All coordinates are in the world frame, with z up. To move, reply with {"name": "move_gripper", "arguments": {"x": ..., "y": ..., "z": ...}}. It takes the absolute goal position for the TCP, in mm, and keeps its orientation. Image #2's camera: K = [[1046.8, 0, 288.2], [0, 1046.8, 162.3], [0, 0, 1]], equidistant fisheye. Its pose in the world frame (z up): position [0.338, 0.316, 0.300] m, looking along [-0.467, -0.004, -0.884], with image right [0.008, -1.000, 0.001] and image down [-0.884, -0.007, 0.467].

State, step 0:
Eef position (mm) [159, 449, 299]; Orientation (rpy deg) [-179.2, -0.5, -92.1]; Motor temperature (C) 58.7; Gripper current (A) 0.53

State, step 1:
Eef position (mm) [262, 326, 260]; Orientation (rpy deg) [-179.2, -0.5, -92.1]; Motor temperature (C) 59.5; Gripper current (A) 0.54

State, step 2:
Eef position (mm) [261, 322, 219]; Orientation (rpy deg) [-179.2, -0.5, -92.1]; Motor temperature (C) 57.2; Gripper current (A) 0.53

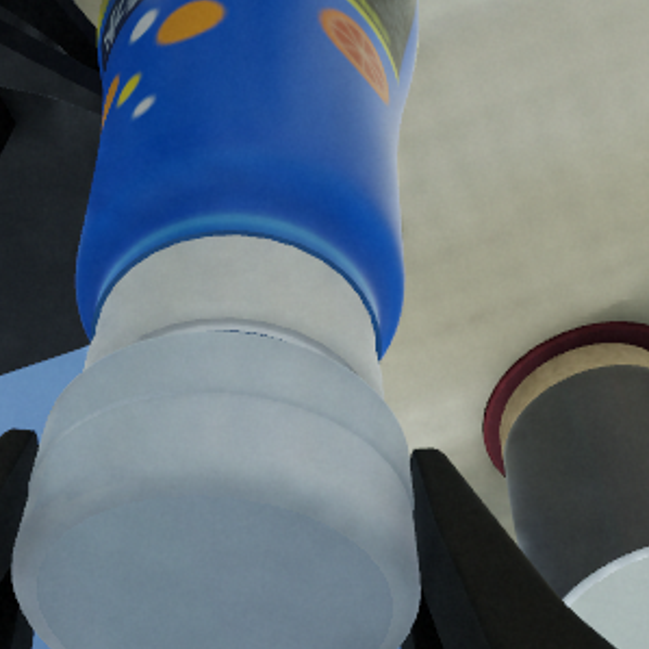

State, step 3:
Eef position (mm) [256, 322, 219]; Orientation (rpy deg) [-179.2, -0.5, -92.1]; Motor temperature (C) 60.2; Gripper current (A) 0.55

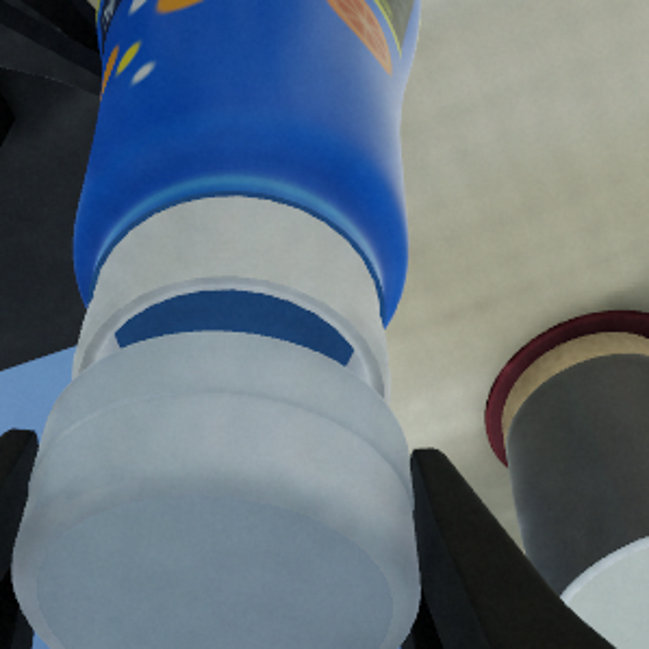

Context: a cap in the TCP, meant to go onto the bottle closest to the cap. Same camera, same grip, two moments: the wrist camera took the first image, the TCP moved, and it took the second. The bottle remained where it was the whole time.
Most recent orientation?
[-179.2, -0.5, -92.1]
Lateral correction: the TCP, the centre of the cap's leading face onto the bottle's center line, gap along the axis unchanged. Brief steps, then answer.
Now at [256, 322, 219]
Move by [8, -1, 0]
x: 256 + 8 = 264
y: 322 - 1 = 321
z: 219 + 0 = 219
Final answer: {"name": "move_gripper", "arguments": {"x": 264, "y": 321, "z": 219}}
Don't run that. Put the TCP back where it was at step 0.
{"name": "move_gripper", "arguments": {"x": 159, "y": 449, "z": 299}}
